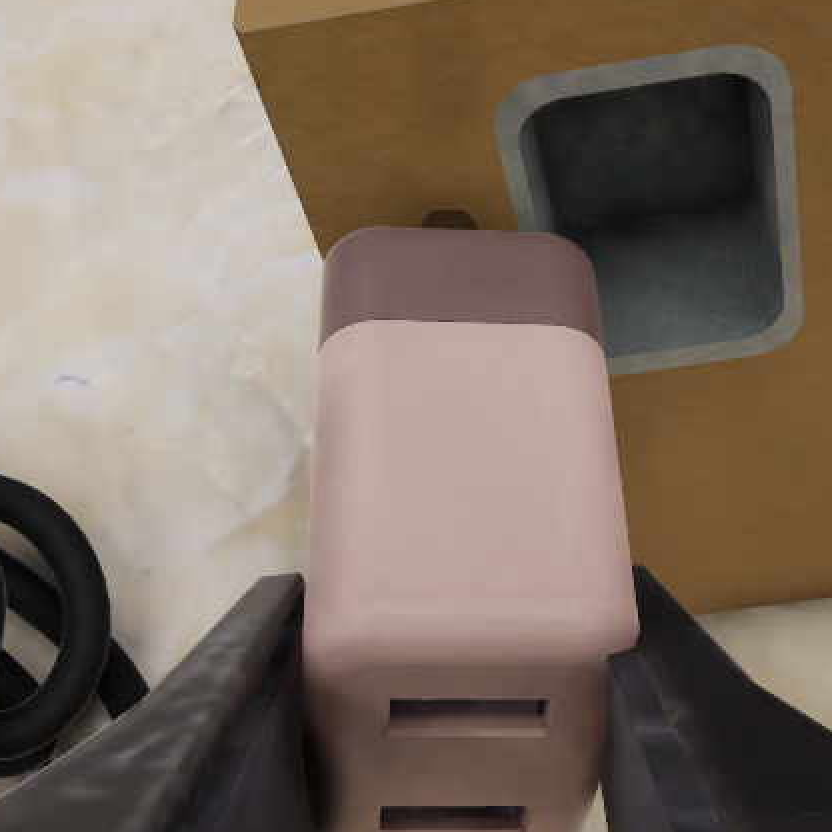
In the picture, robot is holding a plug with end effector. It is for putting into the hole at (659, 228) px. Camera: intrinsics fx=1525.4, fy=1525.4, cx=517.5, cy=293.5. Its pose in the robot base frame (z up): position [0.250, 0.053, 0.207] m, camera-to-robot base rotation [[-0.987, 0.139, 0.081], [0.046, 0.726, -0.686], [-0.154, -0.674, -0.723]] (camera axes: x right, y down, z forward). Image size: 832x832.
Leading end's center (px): (445, 255)
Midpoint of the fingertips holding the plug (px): (449, 552)
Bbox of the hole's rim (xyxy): [510, 64, 786, 364]
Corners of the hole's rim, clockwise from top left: (510, 106), (768, 64), (786, 332), (569, 364)
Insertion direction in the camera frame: [-0.05, -0.73, 0.69]
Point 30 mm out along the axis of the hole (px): (692, 437)
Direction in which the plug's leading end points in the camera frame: [-0.05, -0.71, 0.70]
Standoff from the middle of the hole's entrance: 2.8 mm
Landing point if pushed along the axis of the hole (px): (444, 237)

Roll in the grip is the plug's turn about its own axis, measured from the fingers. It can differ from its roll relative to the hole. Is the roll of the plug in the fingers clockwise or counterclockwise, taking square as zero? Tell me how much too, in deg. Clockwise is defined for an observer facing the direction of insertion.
Clockwise, 7 degrees

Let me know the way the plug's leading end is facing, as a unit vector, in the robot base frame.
[0.01, -1.00, -0.01]

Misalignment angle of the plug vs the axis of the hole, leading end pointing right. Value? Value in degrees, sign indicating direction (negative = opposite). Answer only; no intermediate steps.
0

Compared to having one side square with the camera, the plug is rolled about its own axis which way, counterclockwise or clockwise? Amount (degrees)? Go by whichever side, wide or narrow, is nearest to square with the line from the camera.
Clockwise, 5 degrees

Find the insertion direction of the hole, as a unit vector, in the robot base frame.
[0.00, -1.00, 0.00]

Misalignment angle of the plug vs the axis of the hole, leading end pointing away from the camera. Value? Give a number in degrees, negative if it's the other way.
+1

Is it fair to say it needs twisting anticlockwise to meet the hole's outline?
Yes
